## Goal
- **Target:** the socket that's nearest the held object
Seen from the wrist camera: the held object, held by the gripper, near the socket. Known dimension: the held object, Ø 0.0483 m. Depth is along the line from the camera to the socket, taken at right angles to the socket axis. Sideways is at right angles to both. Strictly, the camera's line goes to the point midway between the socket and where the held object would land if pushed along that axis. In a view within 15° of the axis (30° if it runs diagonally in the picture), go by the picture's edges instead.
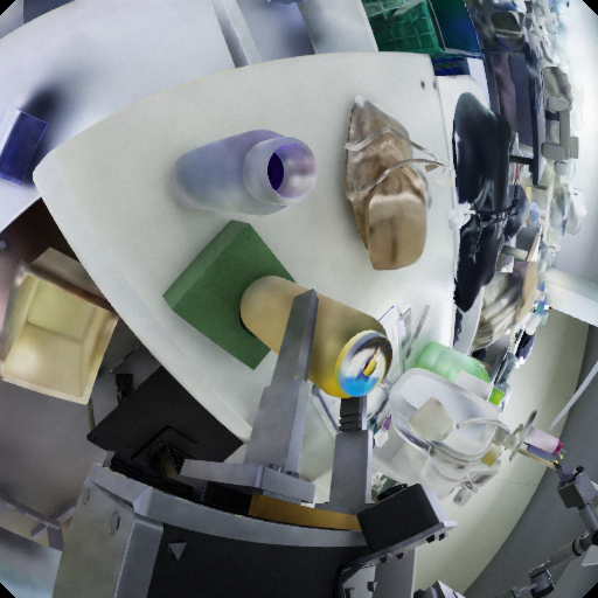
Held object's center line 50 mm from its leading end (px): (299, 324)
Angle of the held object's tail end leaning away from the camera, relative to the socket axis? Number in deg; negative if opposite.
-10
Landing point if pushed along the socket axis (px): (264, 303)
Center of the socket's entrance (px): (266, 309)
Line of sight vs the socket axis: 39°
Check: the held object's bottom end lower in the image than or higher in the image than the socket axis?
Higher
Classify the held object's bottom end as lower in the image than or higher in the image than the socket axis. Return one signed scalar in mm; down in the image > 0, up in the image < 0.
-3.8
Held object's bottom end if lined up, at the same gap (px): (269, 312)
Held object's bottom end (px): (267, 305)
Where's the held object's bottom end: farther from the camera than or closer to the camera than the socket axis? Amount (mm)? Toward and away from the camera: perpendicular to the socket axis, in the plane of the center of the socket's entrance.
Closer, 5.3 mm
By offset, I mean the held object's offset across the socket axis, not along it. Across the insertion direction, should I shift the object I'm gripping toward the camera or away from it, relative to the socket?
I should shift it away from the camera.
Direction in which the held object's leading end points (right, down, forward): [-0.51, -0.24, 0.83]
